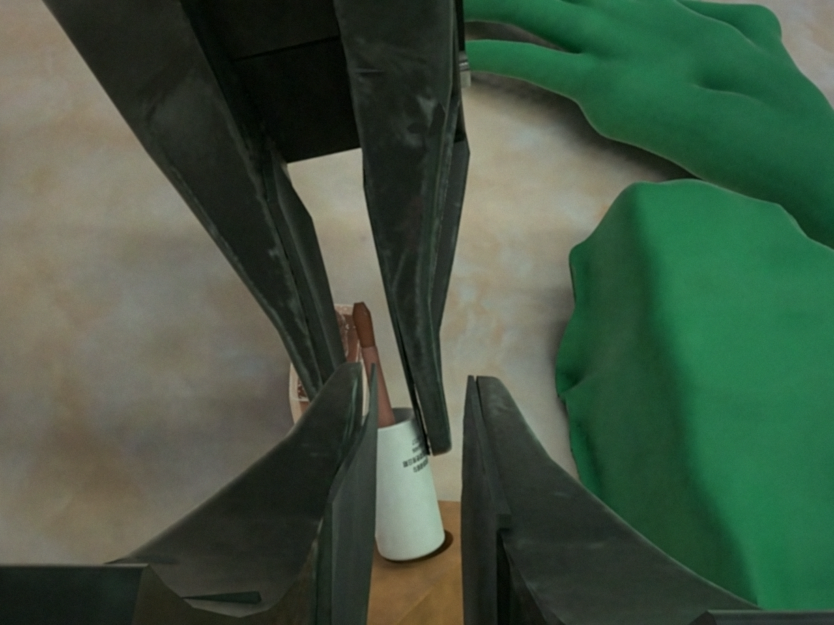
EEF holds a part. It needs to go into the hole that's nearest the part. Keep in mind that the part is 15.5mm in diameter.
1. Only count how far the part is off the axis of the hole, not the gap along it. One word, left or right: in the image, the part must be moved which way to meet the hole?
right
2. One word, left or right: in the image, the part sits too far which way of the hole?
left
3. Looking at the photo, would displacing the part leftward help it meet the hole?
No
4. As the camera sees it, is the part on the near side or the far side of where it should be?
the near side
